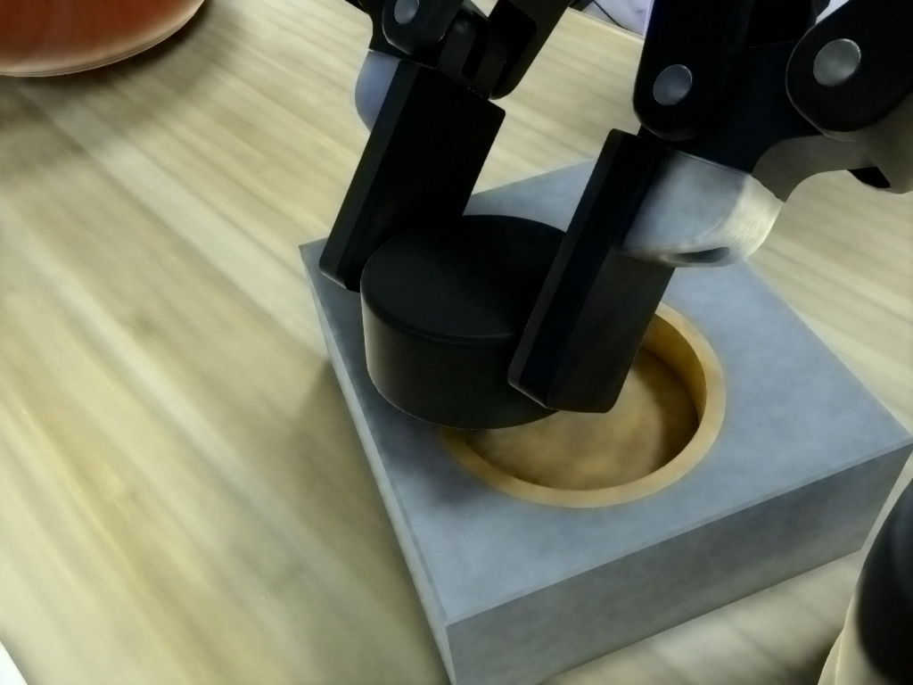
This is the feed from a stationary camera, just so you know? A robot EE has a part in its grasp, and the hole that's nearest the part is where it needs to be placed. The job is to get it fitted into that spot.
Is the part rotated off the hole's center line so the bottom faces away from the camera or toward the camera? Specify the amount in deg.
Toward, 10.4°
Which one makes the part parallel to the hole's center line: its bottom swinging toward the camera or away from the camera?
Away
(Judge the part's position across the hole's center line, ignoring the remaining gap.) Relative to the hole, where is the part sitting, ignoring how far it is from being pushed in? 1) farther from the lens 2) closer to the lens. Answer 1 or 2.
1
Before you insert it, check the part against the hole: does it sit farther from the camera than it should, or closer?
Farther
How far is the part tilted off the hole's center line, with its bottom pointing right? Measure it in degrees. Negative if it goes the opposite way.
-2.2
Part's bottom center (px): (482, 353)
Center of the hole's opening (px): (573, 380)
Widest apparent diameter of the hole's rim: 262 px
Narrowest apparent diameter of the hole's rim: 197 px
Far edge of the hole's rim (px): (566, 291)
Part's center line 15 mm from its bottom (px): (480, 277)
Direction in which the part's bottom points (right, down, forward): [0.03, 0.80, 0.59]
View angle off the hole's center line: 40.5°
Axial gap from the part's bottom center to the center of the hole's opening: 5 mm
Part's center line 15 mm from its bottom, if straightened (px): (476, 288)
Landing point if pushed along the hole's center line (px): (483, 372)
